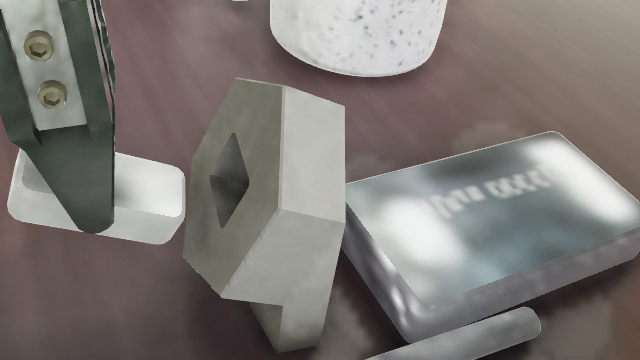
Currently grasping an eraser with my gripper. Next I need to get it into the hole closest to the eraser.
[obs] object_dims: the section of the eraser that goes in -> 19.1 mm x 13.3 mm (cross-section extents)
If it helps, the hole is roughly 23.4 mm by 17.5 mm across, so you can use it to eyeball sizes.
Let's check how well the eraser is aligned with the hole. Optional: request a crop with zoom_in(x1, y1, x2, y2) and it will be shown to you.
zoom_in(0, 0, 350, 350)
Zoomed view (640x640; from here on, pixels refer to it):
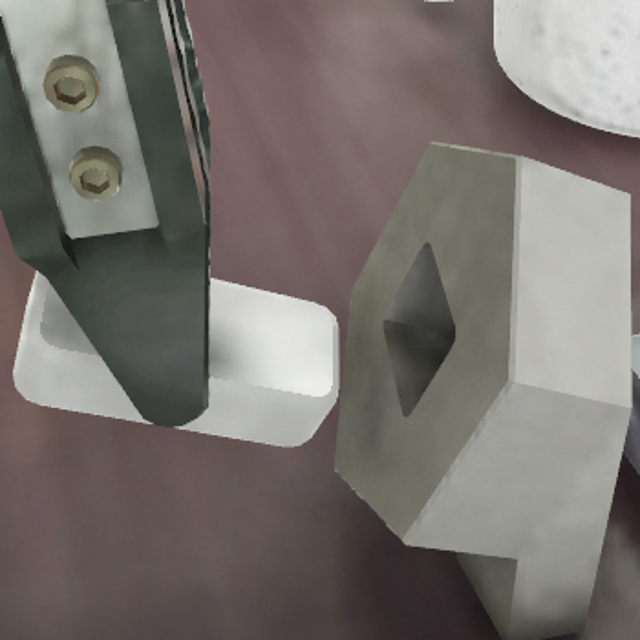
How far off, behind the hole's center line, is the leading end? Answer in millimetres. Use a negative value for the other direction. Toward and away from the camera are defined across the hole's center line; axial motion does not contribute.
9.5
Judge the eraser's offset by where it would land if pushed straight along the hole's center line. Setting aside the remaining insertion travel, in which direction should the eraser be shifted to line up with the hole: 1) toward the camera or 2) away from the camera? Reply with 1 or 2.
1
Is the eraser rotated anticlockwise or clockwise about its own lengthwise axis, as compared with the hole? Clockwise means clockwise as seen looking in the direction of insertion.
Clockwise
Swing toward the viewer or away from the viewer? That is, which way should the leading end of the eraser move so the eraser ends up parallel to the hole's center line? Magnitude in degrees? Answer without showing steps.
4 deg away
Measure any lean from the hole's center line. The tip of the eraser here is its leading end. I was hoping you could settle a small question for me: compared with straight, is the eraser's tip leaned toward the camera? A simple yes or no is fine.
Yes
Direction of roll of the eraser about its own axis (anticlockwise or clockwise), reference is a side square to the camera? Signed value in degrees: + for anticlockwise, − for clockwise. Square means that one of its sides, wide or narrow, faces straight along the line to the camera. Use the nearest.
36
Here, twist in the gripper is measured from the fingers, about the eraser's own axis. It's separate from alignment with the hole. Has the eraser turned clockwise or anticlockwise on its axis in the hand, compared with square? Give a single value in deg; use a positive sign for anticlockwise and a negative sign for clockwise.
-21
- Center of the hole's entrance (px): (416, 327)
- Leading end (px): (327, 380)
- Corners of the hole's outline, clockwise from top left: (428, 236), (458, 337), (404, 423), (381, 319)
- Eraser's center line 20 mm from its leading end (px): (192, 353)
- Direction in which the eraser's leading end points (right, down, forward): [0.86, 0.22, 0.47]
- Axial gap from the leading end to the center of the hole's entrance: 8.2 mm
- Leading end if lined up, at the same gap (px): (365, 315)
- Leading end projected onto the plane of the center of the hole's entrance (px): (377, 390)
